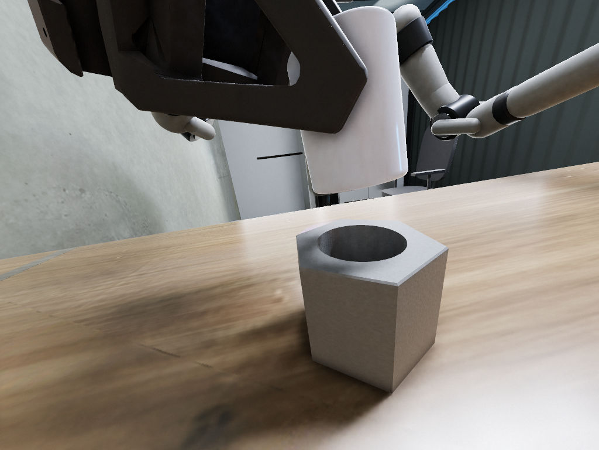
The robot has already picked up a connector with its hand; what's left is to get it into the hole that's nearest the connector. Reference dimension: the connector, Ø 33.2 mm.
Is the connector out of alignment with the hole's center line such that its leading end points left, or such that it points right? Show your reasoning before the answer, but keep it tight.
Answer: Leading end at (357, 183)
20 mm back along its center line: (348, 126)
If it were straight, that would be at (355, 124)
The difference has a component of 7.5 px left
At about 3.06 px/mm, that's 7.5 / 3.06 = 2.5 mm
Its back end leans asin(2.5 / 20) = 7° that way, so its leading end points right
=> Right

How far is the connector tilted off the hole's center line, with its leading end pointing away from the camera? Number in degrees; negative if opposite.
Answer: -2
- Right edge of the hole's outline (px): (406, 239)
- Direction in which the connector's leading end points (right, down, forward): [0.23, 0.94, 0.25]
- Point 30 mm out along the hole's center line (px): (356, 164)
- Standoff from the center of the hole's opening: 23.0 mm
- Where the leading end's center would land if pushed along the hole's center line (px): (358, 239)
